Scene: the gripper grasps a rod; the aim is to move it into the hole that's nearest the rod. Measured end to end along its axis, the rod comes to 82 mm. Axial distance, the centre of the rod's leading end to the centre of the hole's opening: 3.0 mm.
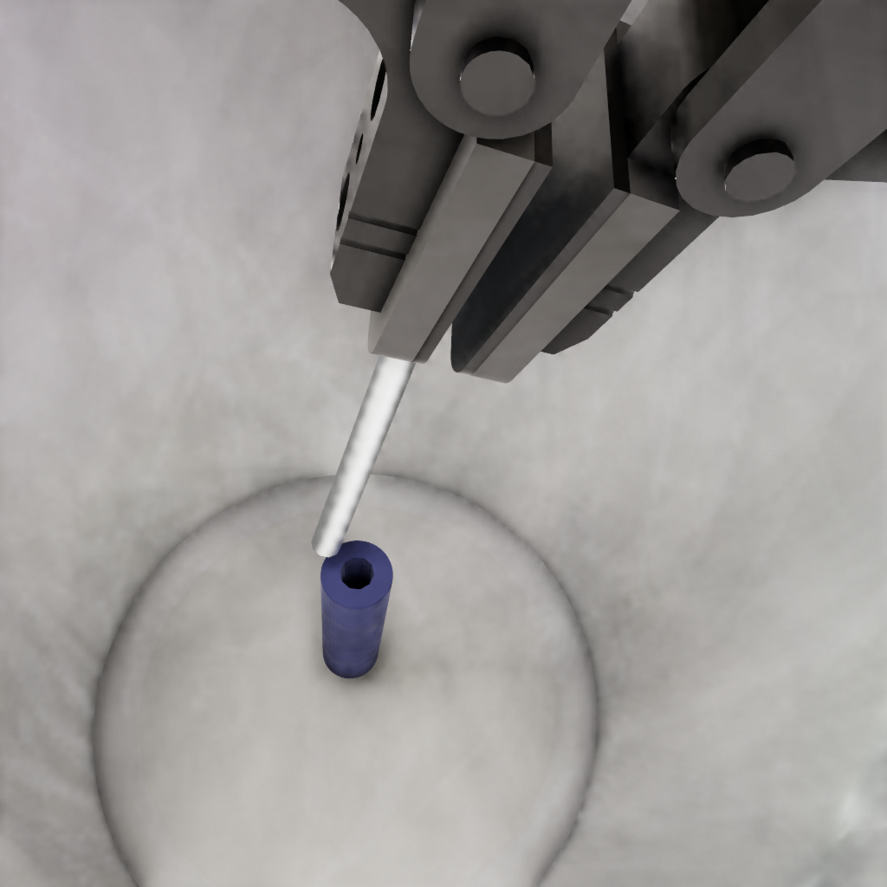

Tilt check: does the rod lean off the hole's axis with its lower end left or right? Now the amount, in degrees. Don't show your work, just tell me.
14 deg left
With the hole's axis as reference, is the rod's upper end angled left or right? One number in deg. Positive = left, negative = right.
-14
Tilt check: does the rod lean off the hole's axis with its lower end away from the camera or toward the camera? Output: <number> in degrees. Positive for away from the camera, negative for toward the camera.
-16
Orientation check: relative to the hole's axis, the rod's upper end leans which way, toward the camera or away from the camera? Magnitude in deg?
16 deg away
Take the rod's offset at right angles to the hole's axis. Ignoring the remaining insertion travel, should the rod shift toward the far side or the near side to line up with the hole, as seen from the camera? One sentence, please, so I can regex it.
It should shift toward the near side.
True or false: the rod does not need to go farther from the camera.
True
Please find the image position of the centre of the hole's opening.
[357, 573]
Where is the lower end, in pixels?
[325, 545]
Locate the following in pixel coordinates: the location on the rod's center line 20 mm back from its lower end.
[353, 474]
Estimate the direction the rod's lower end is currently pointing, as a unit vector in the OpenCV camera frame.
[-0.34, 0.71, 0.61]
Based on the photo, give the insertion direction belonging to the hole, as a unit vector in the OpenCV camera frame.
[-0.13, 0.53, 0.84]
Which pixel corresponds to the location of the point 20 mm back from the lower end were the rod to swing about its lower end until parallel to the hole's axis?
[325, 496]
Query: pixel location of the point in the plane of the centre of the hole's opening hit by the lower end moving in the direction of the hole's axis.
[325, 551]
